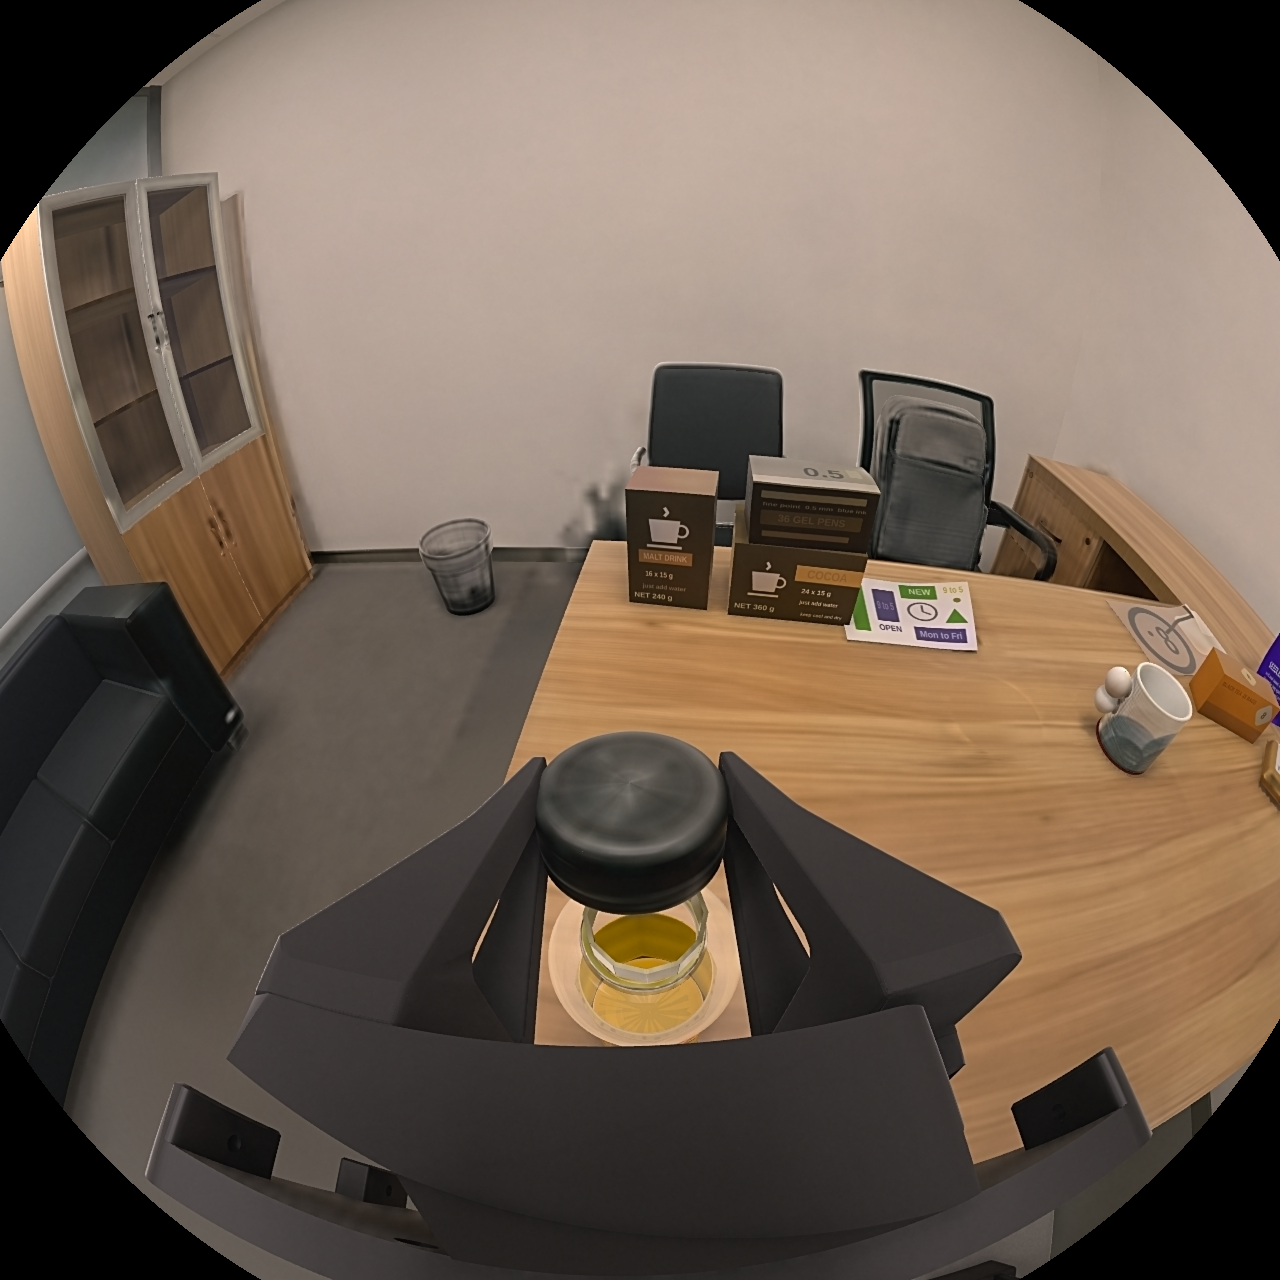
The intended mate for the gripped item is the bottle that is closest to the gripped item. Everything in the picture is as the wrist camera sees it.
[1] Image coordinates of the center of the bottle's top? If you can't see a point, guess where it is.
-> (645, 914)

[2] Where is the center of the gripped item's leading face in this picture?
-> (632, 840)

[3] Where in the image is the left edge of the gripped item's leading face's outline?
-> (540, 842)

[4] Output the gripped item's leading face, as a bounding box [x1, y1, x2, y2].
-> [541, 779, 723, 916]

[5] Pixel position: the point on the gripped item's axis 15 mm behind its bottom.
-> (629, 793)

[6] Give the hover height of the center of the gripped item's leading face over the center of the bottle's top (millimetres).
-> 38.7 mm

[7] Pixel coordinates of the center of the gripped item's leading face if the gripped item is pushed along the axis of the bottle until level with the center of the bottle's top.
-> (636, 898)

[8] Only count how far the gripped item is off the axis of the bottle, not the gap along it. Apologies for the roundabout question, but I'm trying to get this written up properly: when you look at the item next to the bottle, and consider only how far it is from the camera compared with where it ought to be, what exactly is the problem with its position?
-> It's too far from the camera

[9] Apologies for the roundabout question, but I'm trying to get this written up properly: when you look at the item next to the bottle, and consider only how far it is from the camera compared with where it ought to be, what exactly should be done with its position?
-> Move it closer to the camera

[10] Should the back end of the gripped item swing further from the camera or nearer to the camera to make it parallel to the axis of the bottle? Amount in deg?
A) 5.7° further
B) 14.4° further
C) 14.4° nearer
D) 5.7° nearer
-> C

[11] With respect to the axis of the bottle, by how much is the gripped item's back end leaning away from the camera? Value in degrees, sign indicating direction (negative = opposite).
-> 14.4

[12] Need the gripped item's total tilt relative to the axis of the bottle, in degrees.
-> 14.4°
